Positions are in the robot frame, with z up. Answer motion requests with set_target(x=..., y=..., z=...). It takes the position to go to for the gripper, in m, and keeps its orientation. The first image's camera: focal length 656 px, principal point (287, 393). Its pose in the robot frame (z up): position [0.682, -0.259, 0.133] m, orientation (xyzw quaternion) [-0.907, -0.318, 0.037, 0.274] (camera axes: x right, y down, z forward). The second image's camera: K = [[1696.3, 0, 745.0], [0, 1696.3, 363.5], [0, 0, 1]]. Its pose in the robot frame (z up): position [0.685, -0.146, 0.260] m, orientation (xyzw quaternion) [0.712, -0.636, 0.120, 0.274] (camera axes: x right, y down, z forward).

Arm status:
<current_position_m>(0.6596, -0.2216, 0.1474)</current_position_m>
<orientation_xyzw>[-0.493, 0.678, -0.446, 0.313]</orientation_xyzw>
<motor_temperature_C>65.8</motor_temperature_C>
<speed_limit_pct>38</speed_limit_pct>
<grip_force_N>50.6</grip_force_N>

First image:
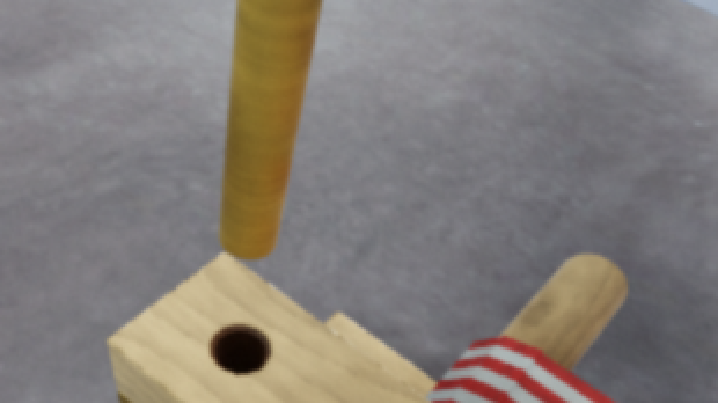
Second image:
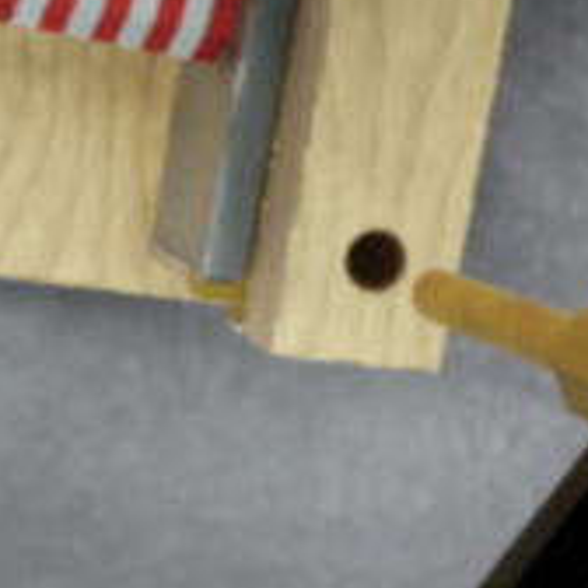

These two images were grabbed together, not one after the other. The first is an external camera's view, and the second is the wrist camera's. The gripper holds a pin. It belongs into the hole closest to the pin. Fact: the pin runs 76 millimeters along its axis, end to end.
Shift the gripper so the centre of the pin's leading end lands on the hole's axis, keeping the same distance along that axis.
set_target(x=0.6598, y=-0.2215, z=0.1474)
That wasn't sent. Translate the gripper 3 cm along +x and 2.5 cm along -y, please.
set_target(x=0.6896, y=-0.2466, z=0.1474)
